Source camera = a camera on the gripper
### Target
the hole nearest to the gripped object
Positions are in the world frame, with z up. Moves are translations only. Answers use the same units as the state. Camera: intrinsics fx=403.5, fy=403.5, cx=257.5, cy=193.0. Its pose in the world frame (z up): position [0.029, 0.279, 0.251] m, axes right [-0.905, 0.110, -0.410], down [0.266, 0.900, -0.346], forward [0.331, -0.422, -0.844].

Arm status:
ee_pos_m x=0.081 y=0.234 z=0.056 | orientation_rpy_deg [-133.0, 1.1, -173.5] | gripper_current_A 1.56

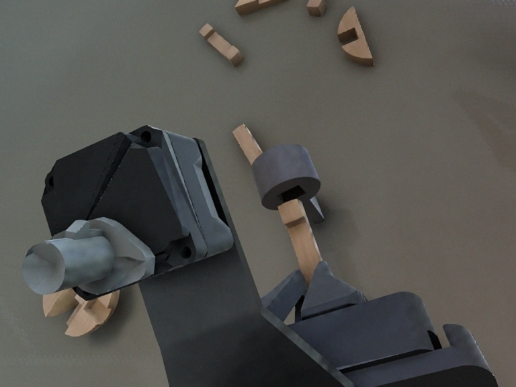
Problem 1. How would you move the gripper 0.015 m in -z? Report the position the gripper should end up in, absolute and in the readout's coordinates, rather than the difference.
x=0.081 y=0.234 z=0.041
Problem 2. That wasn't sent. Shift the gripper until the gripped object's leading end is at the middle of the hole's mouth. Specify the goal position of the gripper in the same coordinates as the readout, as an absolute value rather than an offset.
x=0.080 y=0.228 z=0.052
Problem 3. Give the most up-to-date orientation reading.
[-133.0, 1.1, -173.5]
